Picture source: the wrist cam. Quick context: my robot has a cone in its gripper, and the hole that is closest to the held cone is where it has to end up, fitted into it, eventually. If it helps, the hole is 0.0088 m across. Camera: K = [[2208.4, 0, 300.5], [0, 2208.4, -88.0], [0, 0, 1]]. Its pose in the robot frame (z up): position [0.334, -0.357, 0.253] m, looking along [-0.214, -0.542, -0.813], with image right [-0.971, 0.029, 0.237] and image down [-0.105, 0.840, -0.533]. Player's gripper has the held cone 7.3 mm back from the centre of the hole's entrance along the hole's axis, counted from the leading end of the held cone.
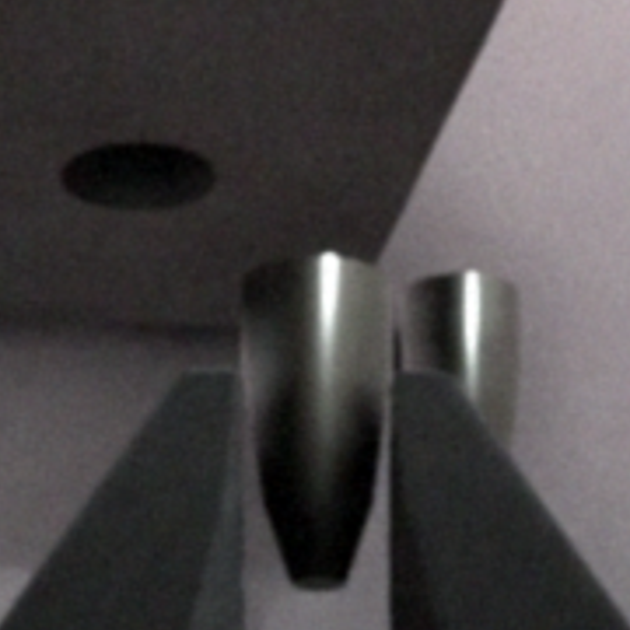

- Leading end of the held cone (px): [316, 279]
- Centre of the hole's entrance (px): [139, 177]
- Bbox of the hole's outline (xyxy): [60, 141, 217, 211]
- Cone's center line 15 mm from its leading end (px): [319, 564]
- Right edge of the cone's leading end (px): [391, 279]
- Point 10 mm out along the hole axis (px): [136, 347]
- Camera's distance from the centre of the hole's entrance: 12.4 cm
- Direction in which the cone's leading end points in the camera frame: [-0.01, -0.86, 0.51]
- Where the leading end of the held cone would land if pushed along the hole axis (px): [311, 154]
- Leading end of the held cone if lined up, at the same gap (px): [137, 300]
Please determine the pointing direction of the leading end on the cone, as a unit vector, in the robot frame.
[-0.01, -1.00, 0.05]
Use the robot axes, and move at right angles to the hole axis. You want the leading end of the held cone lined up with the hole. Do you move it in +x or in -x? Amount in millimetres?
+x, 8.8 mm
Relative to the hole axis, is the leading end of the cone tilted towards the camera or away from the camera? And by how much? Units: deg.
Towards, 3°
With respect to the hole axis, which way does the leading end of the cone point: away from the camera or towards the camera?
Towards
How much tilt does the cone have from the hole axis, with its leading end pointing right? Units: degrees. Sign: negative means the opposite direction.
1
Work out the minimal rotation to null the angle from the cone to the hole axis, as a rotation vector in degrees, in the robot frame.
[3, 0, 1]
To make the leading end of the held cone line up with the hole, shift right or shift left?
Left
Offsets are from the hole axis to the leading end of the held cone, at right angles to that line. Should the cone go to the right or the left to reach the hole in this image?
The left
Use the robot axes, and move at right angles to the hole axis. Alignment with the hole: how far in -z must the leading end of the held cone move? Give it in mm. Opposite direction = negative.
4.5
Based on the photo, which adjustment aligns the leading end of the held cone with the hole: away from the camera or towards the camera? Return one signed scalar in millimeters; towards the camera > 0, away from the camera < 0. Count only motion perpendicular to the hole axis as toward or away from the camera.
-2.5
